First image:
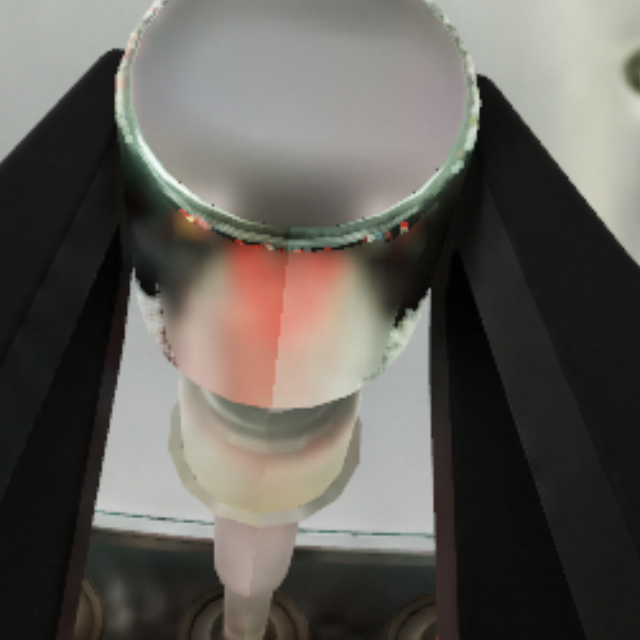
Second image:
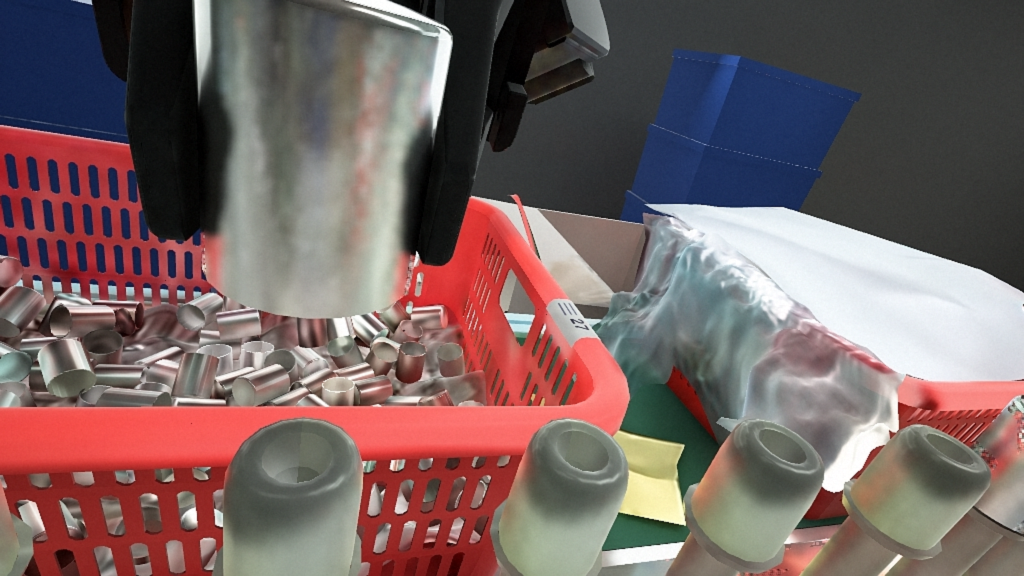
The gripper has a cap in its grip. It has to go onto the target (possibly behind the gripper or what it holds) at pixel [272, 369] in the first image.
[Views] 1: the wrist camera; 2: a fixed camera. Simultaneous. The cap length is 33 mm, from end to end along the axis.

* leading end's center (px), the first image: x=280, y=276
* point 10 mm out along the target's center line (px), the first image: x=276, y=338
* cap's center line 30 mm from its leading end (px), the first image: x=298, y=97
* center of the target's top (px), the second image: x=298, y=452
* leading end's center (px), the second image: x=314, y=266
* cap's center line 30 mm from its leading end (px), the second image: x=333, y=17
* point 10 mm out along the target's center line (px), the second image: x=302, y=402
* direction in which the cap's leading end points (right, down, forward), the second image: [-0.24, 0.86, 0.44]
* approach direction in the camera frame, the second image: [-0.23, 0.88, 0.42]
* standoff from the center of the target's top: 31.5 mm
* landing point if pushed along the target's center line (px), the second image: x=302, y=442
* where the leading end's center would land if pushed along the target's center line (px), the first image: x=268, y=386
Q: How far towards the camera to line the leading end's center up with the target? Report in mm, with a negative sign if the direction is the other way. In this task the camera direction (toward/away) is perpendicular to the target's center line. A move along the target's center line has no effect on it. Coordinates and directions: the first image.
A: -2.2
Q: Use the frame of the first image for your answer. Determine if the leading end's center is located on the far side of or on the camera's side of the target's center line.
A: camera's side
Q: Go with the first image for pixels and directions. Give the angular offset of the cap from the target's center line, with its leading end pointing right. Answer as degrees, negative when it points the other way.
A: 0
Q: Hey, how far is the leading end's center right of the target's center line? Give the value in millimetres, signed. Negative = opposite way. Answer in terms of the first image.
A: -0.3
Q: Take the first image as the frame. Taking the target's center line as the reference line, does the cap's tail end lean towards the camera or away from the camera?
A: away
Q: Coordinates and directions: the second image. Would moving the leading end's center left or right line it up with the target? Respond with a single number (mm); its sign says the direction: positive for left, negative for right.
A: +0.4
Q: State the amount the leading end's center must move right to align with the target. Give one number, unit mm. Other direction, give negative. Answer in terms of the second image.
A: -0.4
